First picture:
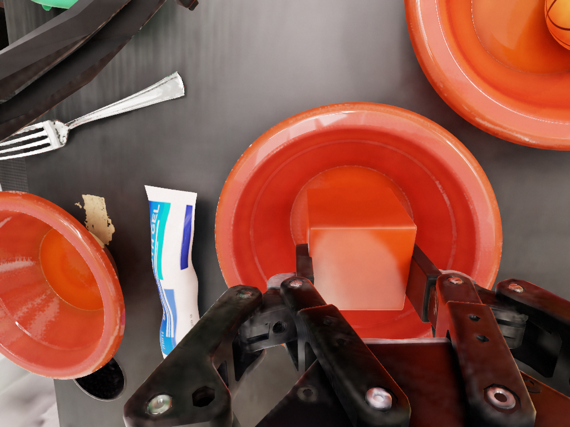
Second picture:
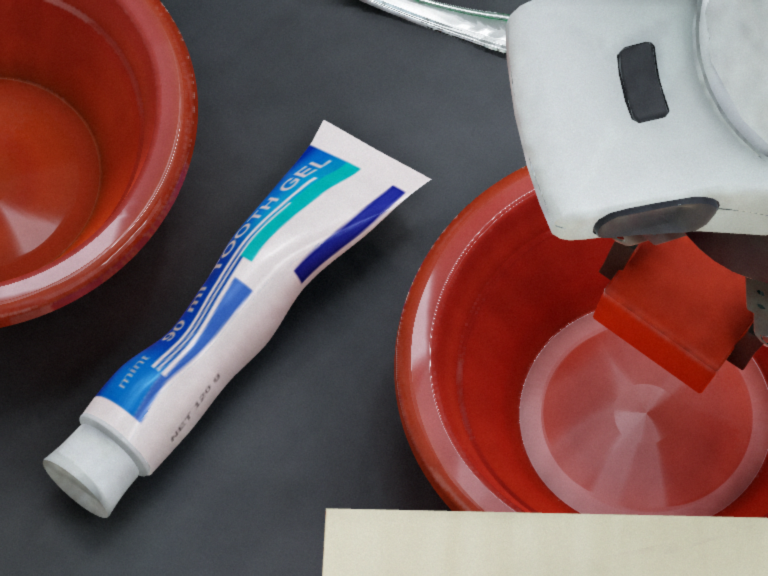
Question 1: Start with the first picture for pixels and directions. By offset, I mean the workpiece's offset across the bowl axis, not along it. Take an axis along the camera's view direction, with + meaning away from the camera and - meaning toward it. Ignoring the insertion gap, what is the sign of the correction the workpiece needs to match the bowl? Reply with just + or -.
+

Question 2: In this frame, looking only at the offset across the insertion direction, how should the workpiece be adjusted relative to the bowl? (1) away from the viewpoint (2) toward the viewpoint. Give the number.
1

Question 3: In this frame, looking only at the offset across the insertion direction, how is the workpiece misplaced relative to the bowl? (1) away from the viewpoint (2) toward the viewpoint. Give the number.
2

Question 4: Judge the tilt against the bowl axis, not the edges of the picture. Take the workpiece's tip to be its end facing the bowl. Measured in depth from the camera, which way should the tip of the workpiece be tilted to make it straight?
Away from the camera

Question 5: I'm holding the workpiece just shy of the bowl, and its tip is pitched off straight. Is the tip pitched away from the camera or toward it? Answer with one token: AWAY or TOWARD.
TOWARD

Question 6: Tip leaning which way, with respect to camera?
Toward the camera.

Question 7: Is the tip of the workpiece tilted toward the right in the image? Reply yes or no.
no
